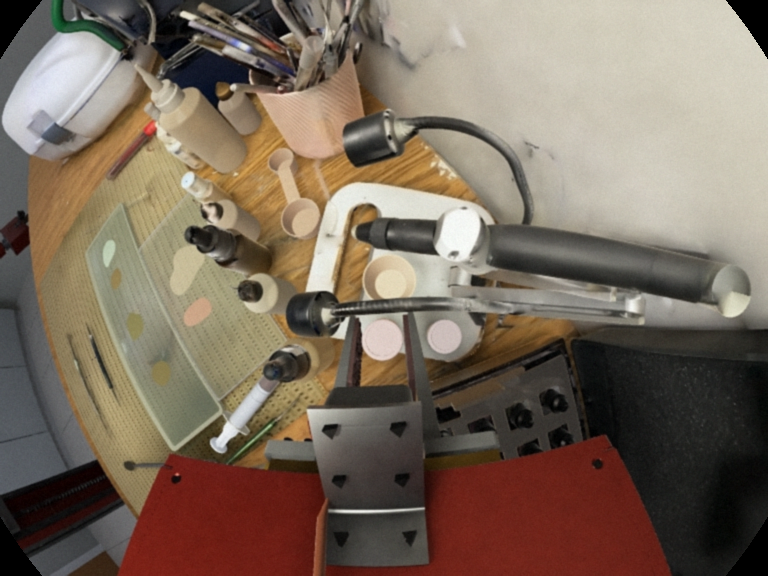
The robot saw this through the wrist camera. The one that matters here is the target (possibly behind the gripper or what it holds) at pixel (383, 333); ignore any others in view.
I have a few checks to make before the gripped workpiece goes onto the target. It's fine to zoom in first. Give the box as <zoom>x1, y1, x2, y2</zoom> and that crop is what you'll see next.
<zoom>330, 290, 430, 390</zoom>
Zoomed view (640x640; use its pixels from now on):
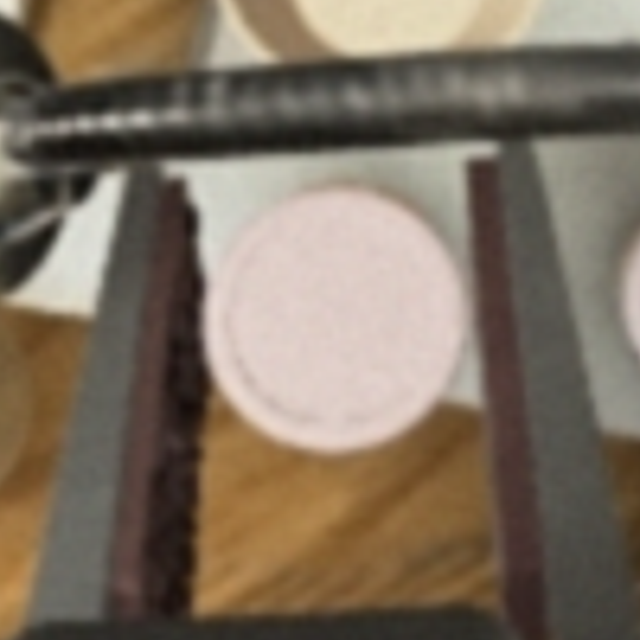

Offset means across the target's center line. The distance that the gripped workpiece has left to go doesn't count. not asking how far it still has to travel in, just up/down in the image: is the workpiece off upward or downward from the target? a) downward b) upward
a

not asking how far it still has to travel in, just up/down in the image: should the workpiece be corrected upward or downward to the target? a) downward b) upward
b

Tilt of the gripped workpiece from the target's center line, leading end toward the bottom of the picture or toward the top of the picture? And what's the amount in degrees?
Hard to tell from this view: probably between 10° up and 19° down. A closer look or another angle would help.

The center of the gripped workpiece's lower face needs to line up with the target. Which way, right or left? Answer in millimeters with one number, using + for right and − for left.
-1.8

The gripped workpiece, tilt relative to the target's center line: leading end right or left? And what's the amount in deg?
Can't tell exactly from this view: somewhere between 12° left and 16° right. I'd look again from closer, or from another side.

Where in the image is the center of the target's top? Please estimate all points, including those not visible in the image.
x=340, y=280

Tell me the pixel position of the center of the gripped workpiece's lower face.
x=337, y=322

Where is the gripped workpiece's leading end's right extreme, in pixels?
x=468, y=322

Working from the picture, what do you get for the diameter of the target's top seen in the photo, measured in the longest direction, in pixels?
201 px

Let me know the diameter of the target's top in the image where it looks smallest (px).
195 px

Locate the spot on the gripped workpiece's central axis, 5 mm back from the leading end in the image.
x=333, y=318

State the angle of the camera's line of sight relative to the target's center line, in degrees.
5°

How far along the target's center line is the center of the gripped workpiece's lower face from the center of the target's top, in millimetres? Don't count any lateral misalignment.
Can't tell exactly from nearly end-on: probably 16 to 38 mm. A look from the side would help.

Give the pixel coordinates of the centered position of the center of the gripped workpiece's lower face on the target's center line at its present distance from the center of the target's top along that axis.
x=317, y=298

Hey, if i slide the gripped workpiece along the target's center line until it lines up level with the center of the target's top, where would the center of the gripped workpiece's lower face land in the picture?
x=357, y=301
